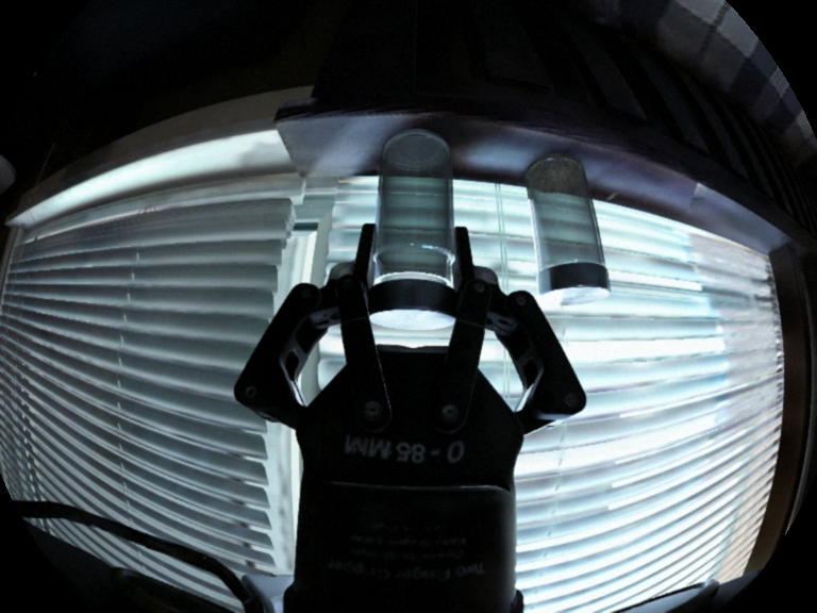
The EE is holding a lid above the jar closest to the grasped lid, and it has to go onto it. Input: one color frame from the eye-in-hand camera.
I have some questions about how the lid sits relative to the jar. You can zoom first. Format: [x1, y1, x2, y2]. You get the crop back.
[370, 220, 500, 350]
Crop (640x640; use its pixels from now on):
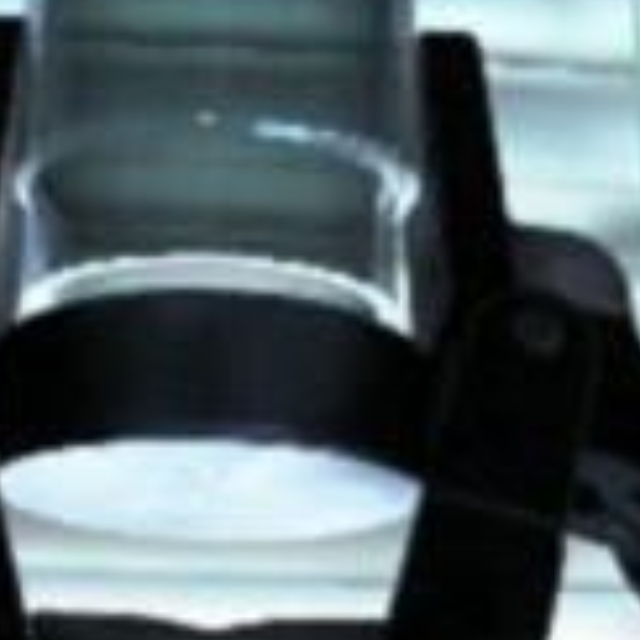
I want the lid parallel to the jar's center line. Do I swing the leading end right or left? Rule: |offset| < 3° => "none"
none
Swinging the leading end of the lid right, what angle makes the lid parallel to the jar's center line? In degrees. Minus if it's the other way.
0
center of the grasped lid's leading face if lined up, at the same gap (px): (207, 364)
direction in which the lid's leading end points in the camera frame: [0.04, -0.96, 0.27]
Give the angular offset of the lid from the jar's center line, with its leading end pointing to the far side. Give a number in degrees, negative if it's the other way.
4
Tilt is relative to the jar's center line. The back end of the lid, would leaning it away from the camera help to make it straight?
Yes
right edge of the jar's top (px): (397, 322)
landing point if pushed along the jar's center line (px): (212, 318)
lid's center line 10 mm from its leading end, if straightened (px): (207, 462)
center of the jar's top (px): (209, 315)
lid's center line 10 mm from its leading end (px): (207, 461)
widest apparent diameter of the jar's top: 377 px
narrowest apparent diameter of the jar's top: 109 px
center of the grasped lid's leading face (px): (211, 366)
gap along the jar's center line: 5 mm
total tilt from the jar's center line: 4°
